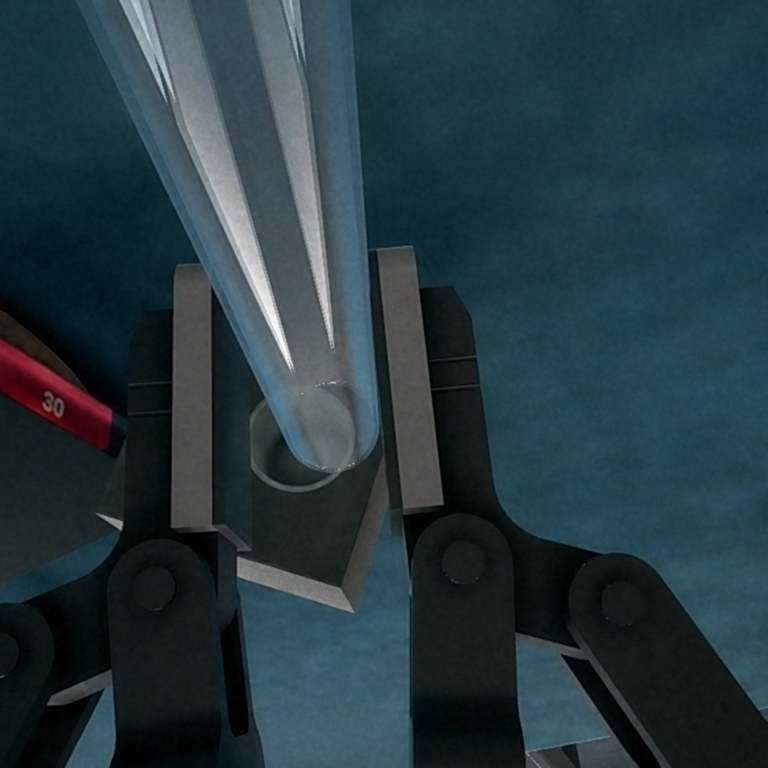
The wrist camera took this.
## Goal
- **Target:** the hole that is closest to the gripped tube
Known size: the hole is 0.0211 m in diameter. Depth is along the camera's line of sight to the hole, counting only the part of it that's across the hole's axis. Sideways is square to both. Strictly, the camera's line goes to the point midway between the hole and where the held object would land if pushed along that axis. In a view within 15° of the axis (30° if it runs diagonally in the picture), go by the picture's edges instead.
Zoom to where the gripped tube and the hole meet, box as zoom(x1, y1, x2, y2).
zoom(120, 250, 460, 590)
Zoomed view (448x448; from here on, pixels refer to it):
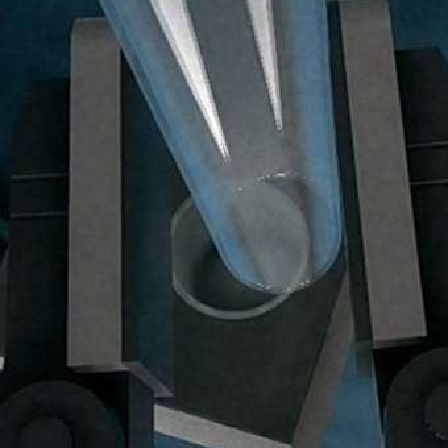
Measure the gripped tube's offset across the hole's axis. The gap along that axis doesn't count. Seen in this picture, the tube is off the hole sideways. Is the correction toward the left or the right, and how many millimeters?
Toward the left, 7.2 mm
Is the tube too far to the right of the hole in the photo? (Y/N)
Y
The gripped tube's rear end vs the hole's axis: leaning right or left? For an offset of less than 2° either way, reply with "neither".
neither
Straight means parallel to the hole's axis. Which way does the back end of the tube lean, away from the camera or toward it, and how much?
Toward the camera, 4 degrees.
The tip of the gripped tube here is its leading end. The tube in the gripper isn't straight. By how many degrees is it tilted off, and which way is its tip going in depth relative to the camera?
4°, tip away from the camera
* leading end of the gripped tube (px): (279, 232)
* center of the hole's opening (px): (236, 247)
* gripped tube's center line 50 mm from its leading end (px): (250, 123)
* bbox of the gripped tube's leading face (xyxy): [217, 173, 341, 293]
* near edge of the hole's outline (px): (257, 307)
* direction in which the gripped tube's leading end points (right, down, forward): [0.01, 0.30, 0.95]
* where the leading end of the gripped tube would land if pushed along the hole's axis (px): (280, 236)
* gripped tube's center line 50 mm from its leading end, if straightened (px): (240, 100)
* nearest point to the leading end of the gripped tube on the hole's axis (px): (235, 243)
